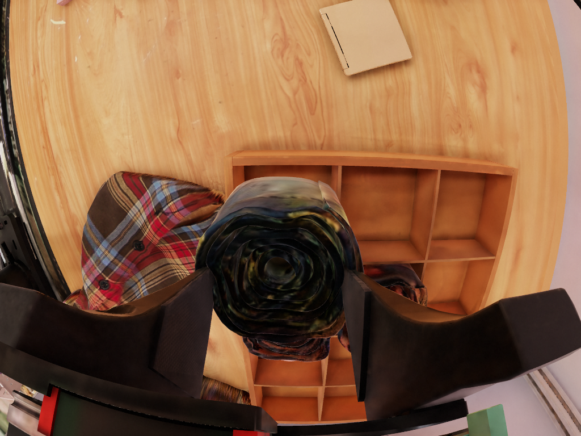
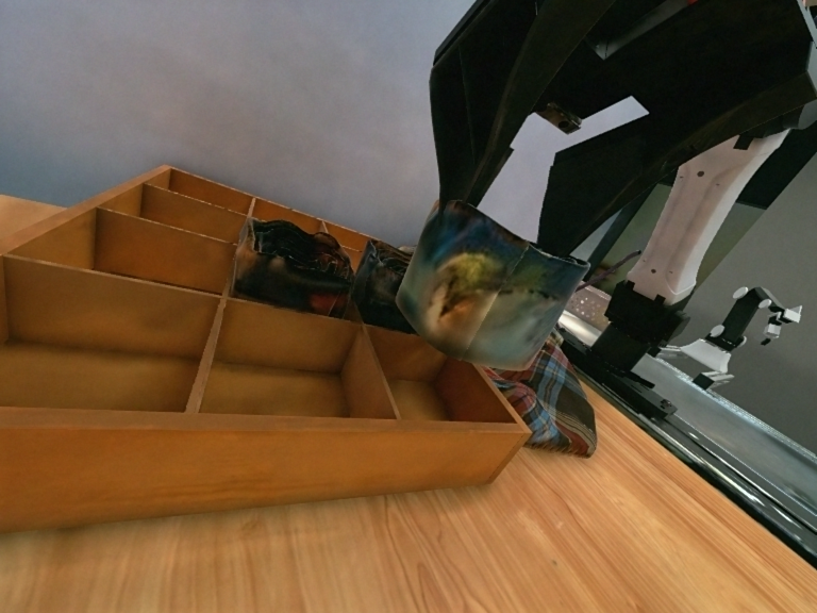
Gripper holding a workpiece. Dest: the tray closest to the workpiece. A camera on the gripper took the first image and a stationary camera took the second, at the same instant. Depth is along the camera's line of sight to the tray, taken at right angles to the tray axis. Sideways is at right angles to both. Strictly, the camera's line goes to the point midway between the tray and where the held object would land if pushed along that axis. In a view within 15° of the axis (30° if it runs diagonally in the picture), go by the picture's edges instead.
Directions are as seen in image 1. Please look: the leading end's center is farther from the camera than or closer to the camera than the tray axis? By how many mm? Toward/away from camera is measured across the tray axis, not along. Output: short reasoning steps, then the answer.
Image 1: leading end at (283, 233), tray at (285, 216)
Image 2: leading end at (459, 328), tray at (436, 371)
Let g be the gap along the axis, d the offset away from image 1's camera, and s the offset to the right in image 1
s ≈ 0.4 mm
In image 1 it looks 11.4 mm out along the axis: 0.32 g + 0.95 d = 11.4
In image 2 it looks 29.5 mm out along the axis: 0.87 g + 0.4 d - 0.27 s = 29.5
Solving: g = 33.7 mm, d = 0.6 mm
Answer: Farther, 0.6 mm

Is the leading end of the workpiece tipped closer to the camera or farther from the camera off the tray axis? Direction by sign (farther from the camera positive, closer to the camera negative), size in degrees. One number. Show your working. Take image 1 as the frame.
Leading end at (283, 233)
50 mm back along its center line: (280, 273)
If it were straight, that would be at (278, 268)
The difference has a component of 4.5 px farther from the camera
At about 1.66 px/mm, that's 4.5 / 1.66 = 2.7 mm
Its back end leans asin(2.7 / 50) = 3° that way, so its leading end points closer to the camera
Answer: -3
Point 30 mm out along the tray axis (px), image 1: (283, 230)
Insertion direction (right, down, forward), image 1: [0.03, -0.32, 0.95]
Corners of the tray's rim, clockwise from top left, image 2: (364, 325), (456, 343), (517, 424), (402, 420)
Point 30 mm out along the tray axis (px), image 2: (458, 334)
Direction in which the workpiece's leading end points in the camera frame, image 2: [-0.38, 0.87, 0.32]
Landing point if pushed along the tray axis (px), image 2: (435, 370)
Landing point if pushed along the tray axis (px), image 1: (285, 217)

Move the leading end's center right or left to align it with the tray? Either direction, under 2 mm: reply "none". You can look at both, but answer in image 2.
none

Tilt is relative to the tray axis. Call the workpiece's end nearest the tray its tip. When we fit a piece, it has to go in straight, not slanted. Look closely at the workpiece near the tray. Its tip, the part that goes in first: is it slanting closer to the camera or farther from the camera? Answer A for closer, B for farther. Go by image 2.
A
